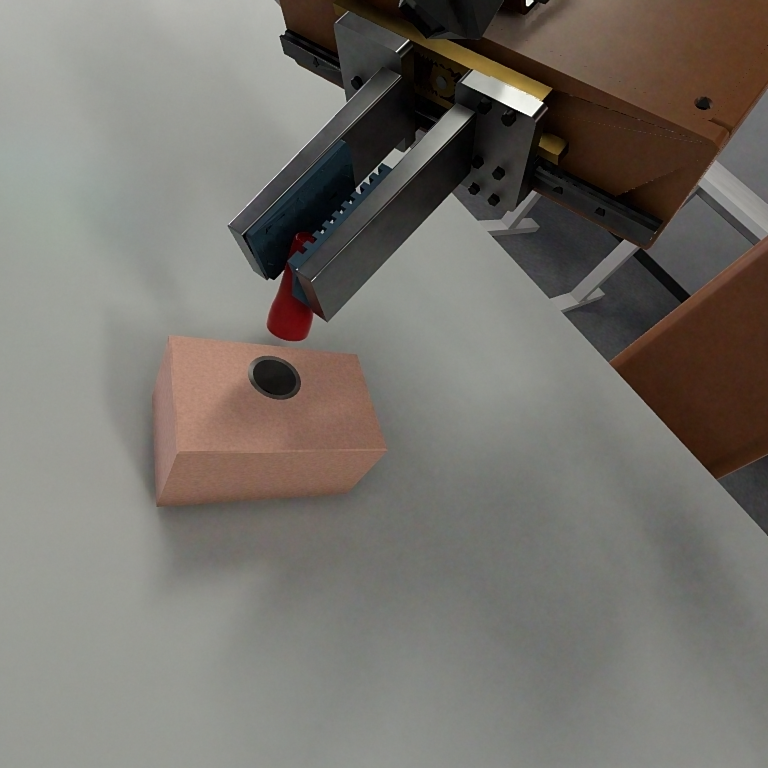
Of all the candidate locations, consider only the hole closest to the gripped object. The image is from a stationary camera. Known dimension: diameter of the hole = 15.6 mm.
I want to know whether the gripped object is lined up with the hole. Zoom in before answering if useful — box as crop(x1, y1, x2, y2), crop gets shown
crop(220, 220, 430, 430)
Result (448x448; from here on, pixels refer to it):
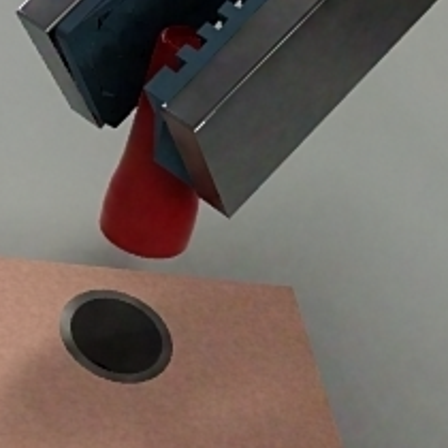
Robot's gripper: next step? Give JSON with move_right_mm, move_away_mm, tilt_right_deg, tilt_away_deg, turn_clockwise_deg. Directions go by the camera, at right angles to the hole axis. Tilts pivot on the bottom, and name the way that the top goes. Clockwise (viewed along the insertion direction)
{"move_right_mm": 3.8, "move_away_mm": -4.9, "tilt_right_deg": 10, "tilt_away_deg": -8, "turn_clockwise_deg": 0}
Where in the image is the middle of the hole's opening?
[117, 335]
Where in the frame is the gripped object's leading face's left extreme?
[100, 216]
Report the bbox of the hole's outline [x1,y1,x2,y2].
[70, 297, 162, 374]
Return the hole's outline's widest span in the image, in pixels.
97
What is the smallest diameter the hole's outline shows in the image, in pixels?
70
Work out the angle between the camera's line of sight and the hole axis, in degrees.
42.2
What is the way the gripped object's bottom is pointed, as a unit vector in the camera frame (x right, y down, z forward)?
[-0.33, 0.74, 0.58]
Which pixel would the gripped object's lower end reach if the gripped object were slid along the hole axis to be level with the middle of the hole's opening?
[106, 305]
